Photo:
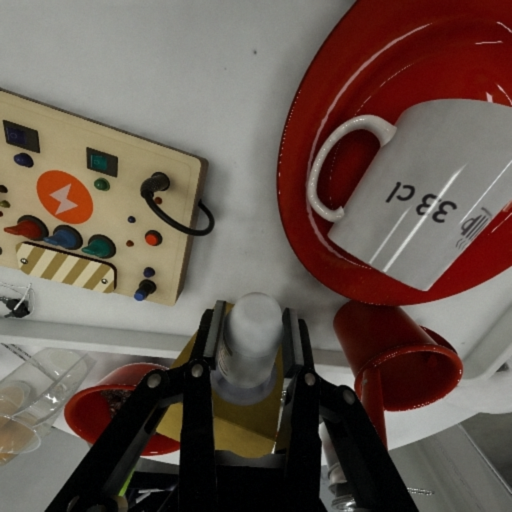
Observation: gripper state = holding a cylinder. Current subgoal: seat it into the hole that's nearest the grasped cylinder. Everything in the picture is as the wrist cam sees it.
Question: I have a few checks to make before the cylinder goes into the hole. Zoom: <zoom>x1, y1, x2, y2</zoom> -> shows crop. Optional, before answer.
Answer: <zoom>140, 260, 360, 480</zoom>
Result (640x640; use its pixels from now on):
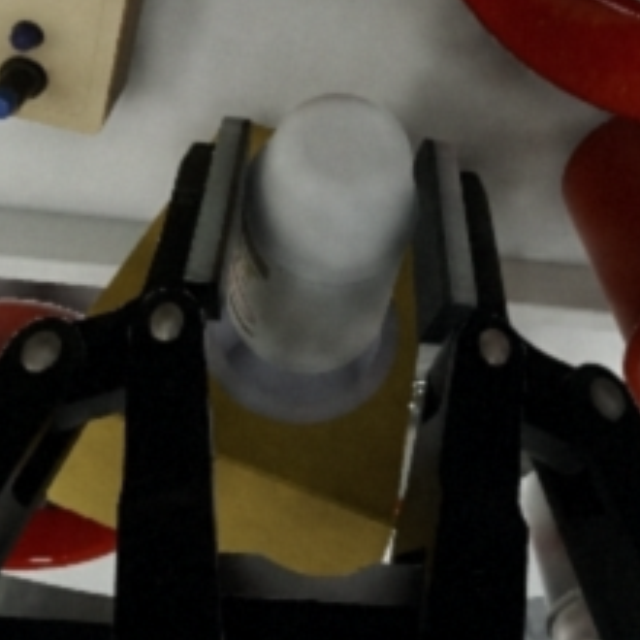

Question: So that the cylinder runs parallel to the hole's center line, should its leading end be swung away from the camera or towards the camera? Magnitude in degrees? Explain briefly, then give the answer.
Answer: If it were straight, the cylinder would be seen about 39° from end-on
It's seen about 22° from end-on
Its rear end leans 39 - 22 = 17° towards the camera, so its leading end points away from the camera
=> 17° towards

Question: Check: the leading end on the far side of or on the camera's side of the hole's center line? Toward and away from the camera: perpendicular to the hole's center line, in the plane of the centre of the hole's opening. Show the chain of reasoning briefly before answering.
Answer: Leading end at [308, 280], hole at [299, 313]
Gap along the axis ≈ 9.1 mm
Pushed straight in, it lands at [304, 302]
Its miss has a component of 11.7 px away from the camera
Scale that way ≈ 3.22 px/mm
Offset = 11.7 / 3.22 = 3.6 mm
=> Far side

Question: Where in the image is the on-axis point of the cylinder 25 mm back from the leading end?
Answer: [319, 240]

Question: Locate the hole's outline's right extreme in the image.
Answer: [381, 329]

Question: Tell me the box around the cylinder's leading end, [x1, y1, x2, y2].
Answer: [225, 204, 388, 374]

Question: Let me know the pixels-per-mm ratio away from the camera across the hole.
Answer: 3.3

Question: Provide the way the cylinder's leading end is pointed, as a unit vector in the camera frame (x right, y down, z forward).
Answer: [-0.14, 0.74, 0.66]

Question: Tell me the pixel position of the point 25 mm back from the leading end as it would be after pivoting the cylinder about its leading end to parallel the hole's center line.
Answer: [320, 215]

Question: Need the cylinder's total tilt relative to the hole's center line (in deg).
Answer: 17

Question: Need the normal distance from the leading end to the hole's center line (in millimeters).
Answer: 3.7
